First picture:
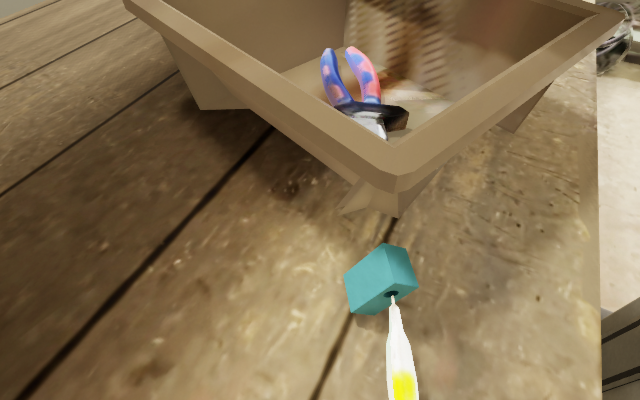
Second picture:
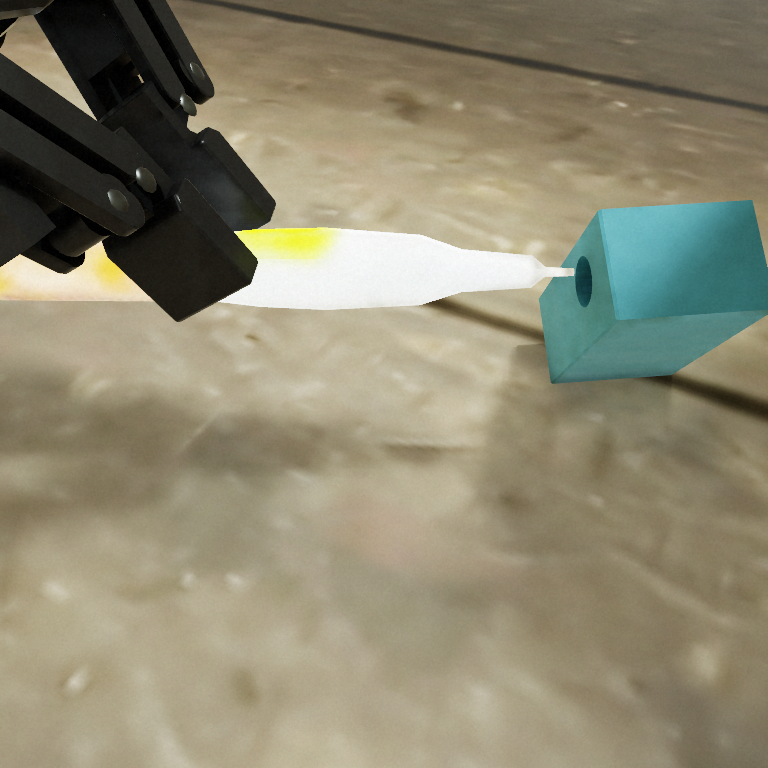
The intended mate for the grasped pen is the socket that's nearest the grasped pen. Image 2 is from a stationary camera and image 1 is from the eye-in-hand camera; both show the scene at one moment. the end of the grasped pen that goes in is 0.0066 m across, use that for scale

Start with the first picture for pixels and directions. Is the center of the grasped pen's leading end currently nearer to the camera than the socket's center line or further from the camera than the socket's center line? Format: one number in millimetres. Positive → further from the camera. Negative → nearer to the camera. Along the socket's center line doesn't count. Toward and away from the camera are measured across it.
-2.3

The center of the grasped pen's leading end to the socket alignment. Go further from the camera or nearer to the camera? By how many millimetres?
Further, 2.3 mm

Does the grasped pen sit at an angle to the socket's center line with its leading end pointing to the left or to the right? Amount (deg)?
Right, 9°
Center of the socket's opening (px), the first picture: (391, 294)
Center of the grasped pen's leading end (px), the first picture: (392, 295)
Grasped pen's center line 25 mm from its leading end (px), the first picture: (397, 338)
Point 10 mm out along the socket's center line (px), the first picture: (395, 309)
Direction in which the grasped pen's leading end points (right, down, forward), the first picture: [0.02, -0.78, 0.62]
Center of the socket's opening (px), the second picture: (583, 281)
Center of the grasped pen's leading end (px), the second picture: (573, 272)
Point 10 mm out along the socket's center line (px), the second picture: (531, 285)
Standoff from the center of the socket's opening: 2.3 mm
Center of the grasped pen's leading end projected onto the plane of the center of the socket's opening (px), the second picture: (585, 271)
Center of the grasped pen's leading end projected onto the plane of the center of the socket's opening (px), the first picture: (391, 292)

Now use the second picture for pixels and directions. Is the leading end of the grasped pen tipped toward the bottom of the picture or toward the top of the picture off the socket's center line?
Down

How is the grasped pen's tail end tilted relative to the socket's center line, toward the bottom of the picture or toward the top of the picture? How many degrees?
Up, 5°
